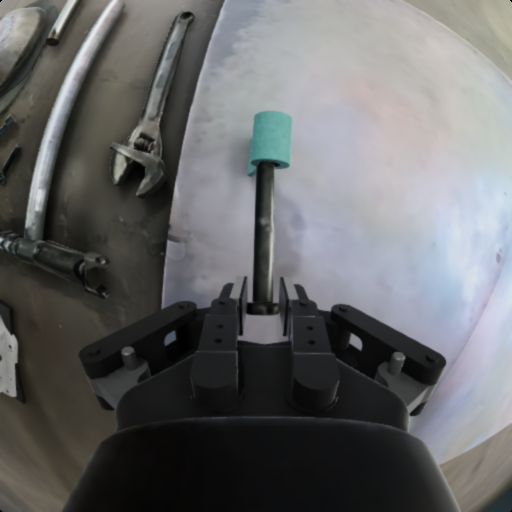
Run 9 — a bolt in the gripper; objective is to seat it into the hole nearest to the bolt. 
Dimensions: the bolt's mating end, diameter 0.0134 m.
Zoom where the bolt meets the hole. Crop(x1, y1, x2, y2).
crop(210, 140, 310, 240)
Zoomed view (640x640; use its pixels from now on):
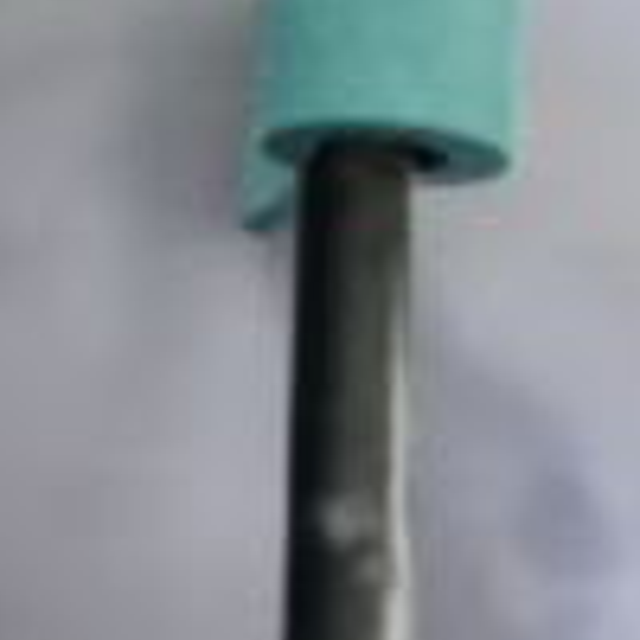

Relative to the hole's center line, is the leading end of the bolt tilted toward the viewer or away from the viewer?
Away

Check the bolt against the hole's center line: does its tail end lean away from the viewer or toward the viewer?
Toward

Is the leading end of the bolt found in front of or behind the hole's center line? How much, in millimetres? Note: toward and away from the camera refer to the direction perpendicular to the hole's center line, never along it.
Can't tell exactly from this view: somewhere between 7.0 mm in front and 7.0 mm behind. A closer look or another angle would help.

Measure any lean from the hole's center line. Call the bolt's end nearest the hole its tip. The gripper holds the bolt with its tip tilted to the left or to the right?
The tip is tilted to the left.

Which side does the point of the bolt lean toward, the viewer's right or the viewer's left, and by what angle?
The viewer's left, 3°

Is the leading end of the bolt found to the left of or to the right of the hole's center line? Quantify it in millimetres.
Left, 3.5 mm

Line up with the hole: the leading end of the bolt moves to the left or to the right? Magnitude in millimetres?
Right, 3.5 mm

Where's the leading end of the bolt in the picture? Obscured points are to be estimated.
[354, 161]

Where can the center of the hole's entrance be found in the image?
[384, 156]

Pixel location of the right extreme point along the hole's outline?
[449, 162]

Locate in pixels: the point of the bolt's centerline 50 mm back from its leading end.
[348, 577]

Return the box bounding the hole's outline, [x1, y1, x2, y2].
[321, 140, 448, 172]

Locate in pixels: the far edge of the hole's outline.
[383, 171]

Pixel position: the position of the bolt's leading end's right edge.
[412, 163]

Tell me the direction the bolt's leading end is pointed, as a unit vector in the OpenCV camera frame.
[0.02, -0.99, 0.16]

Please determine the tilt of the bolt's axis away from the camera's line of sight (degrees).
60°

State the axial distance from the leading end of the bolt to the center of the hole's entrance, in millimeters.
1.8 mm

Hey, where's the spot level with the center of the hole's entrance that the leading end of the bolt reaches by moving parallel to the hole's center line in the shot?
[355, 146]
